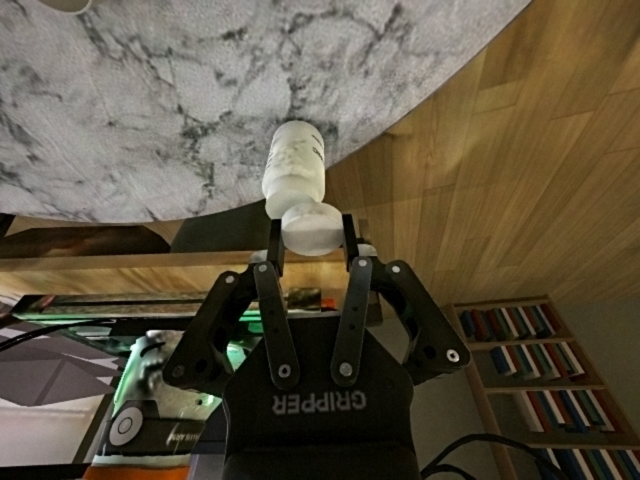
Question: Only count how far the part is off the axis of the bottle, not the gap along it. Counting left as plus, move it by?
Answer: 16.4 mm

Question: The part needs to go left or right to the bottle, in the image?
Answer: Left
